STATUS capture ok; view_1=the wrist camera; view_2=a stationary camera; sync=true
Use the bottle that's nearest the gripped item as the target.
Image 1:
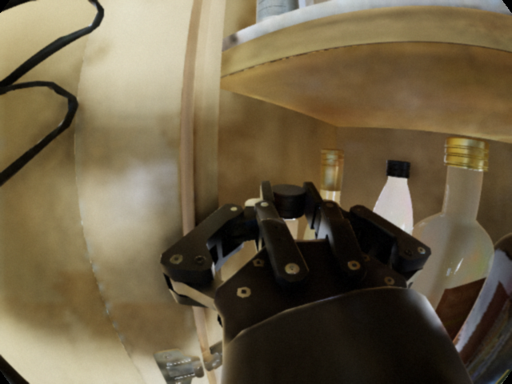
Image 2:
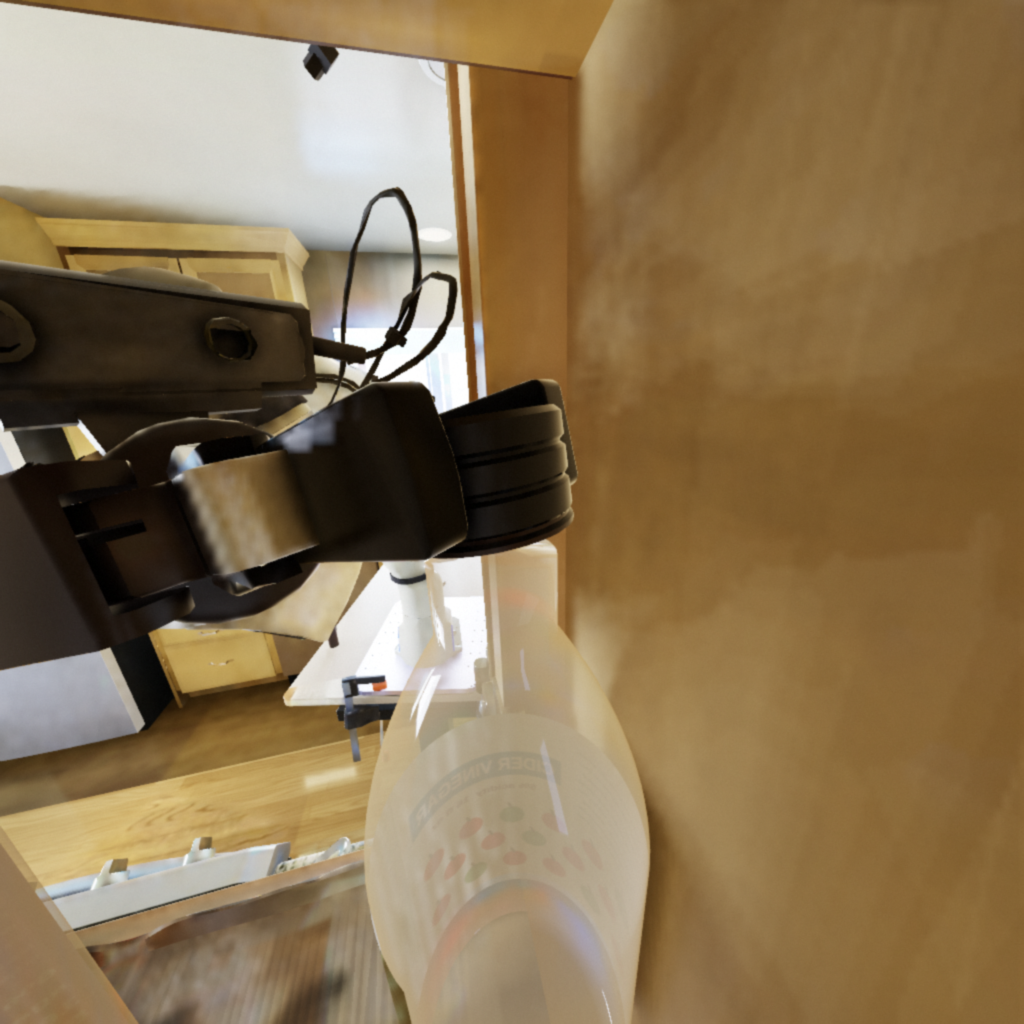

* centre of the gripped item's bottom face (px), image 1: [286, 211]
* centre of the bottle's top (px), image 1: [282, 220]
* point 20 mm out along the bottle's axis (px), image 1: [284, 195]
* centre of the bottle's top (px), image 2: [491, 553]
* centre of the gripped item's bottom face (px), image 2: [489, 526]
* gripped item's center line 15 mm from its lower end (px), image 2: [473, 441]
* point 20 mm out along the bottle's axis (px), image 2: [484, 448]
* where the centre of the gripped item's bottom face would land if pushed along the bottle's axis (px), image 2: [491, 561]
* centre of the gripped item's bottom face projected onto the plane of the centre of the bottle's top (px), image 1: [285, 219]

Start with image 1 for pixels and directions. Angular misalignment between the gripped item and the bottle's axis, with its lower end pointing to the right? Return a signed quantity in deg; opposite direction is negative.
-1

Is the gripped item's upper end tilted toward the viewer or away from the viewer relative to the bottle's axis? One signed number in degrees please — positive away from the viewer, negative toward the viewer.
-8

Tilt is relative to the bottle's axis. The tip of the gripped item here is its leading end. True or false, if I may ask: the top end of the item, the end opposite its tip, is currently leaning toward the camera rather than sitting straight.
True

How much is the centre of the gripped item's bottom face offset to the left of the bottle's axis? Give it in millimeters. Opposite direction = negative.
-2.2

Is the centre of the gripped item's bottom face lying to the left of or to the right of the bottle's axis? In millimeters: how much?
right, 2.2 mm

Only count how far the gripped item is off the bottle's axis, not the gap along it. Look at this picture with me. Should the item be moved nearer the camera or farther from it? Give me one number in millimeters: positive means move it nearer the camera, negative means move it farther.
+2.4 mm

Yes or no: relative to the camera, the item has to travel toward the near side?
Yes

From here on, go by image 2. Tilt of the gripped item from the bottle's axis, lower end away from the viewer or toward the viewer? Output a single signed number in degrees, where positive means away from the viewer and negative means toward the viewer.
-5

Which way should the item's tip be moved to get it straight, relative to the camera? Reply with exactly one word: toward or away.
away
